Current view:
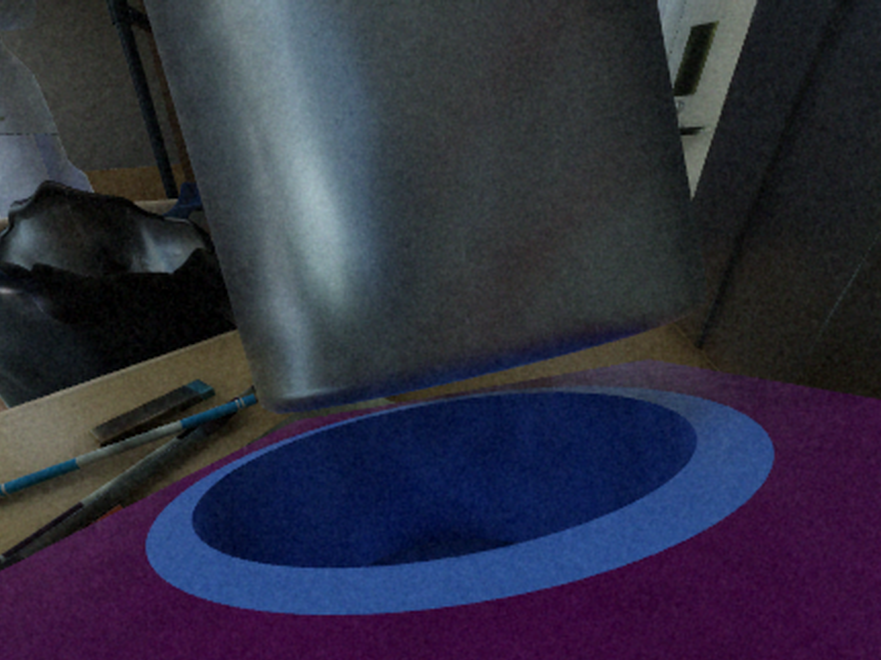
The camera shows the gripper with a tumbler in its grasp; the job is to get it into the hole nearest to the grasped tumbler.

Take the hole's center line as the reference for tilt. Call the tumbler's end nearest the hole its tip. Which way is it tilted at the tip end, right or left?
right

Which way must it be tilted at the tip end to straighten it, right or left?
left

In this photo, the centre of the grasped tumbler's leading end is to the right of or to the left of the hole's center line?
right

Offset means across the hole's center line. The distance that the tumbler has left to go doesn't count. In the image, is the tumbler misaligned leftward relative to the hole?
No

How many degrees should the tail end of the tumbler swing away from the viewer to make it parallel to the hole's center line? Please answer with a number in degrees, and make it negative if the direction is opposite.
-1

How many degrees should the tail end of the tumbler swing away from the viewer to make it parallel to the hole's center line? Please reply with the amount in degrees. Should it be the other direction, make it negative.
-1

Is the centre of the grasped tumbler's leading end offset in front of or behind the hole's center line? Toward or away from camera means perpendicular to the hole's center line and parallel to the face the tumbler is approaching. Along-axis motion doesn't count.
behind
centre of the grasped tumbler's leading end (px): [452, 364]
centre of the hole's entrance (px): [415, 442]
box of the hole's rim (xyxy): [191, 392, 693, 568]
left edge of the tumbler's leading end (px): [280, 406]
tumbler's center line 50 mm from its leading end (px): [389, 98]
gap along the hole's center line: 11 mm
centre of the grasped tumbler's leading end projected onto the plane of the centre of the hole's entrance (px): [464, 422]
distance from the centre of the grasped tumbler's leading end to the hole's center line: 13 mm
